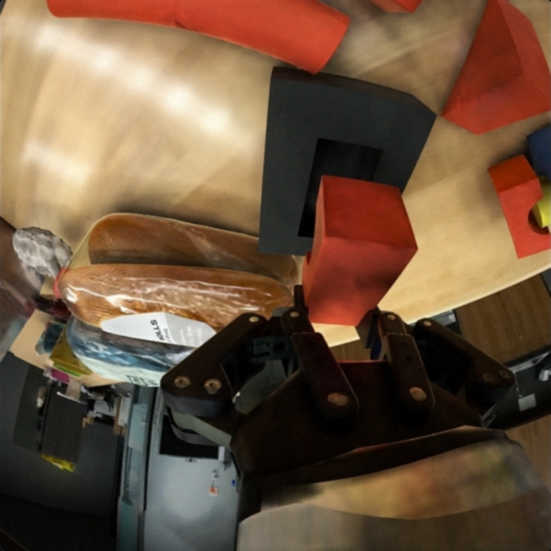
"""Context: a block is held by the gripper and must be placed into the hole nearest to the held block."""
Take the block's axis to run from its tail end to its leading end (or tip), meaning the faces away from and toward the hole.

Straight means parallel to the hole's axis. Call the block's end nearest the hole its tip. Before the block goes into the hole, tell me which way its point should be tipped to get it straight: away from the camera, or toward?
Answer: Away

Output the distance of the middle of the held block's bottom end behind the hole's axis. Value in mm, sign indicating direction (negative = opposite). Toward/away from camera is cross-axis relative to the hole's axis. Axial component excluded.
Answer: 3.3

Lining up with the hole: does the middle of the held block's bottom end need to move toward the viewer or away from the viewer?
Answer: Toward

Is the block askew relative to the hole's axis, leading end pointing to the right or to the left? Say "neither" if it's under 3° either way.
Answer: Right

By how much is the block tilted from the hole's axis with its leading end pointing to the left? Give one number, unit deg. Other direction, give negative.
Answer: -4

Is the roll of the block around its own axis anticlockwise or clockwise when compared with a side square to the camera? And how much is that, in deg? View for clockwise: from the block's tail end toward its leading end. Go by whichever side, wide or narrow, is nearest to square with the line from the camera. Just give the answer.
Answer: Clockwise, 17°

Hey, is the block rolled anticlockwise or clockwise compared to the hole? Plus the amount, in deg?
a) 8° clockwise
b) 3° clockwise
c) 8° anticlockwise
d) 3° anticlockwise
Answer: d

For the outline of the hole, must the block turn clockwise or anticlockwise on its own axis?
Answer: Clockwise
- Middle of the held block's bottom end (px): [343, 233]
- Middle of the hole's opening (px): [336, 197]
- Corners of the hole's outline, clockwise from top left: [317, 137], [384, 149], [348, 241], [297, 236]
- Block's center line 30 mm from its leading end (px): [347, 280]
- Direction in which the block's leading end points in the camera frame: [0.09, -0.84, 0.54]
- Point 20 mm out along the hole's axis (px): [340, 219]

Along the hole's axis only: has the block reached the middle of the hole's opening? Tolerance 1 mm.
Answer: No
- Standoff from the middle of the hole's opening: 28.5 mm
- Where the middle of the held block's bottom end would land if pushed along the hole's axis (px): [336, 201]
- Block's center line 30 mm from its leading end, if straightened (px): [351, 278]
